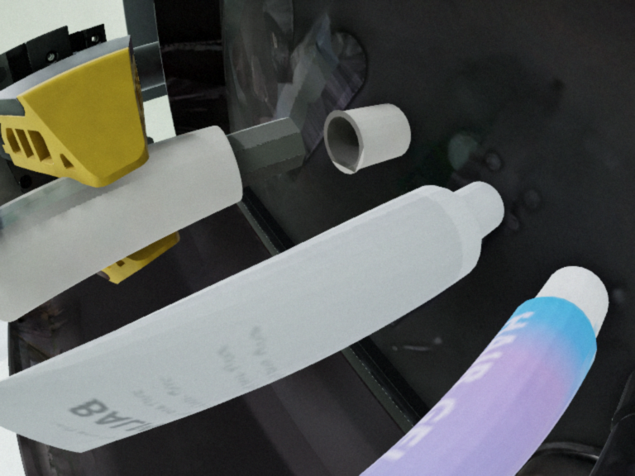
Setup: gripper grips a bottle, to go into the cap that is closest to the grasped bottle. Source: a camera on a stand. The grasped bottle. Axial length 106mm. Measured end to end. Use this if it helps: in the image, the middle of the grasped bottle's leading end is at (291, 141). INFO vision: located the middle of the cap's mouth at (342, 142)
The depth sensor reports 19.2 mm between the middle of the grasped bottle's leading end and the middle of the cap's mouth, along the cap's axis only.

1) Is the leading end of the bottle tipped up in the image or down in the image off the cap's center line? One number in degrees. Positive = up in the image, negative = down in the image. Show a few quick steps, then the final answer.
Leading end at (291, 141)
50 mm back along its center line: (139, 196)
If it were straight, that would be at (138, 194)
The difference has a component of 2.5 px down in the image
At about 3.5 px/mm, that's 2.5 / 3.5 = 0.7 mm
Its tail end leans asin(0.7 / 50) = 1° that way, so its leading end points up in the image
So: 1
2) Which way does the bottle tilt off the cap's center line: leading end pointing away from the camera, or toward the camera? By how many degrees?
0 deg
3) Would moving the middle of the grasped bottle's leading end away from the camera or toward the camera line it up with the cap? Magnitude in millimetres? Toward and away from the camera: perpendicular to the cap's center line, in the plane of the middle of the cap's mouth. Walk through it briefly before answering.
Leading end at (291, 141), cap at (342, 142)
Gap along the axis ≈ 19.2 mm
Pushed straight in, it lands at (339, 129)
Its miss has a component of 0.3 px toward the camera
Scale that way ≈ 1.6 px/mm
Offset = 0.3 / 1.6 = 0.2 mm
So: Away, 0.2 mm
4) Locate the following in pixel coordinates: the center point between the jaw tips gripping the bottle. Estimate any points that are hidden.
(138, 219)
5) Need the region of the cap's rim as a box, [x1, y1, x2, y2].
[327, 116, 359, 167]
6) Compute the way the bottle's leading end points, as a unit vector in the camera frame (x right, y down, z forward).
[0.83, -0.39, 0.39]
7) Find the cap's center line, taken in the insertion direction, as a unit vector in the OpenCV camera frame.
[0.83, -0.38, 0.40]
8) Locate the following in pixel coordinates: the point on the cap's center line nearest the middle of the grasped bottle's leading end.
(295, 155)
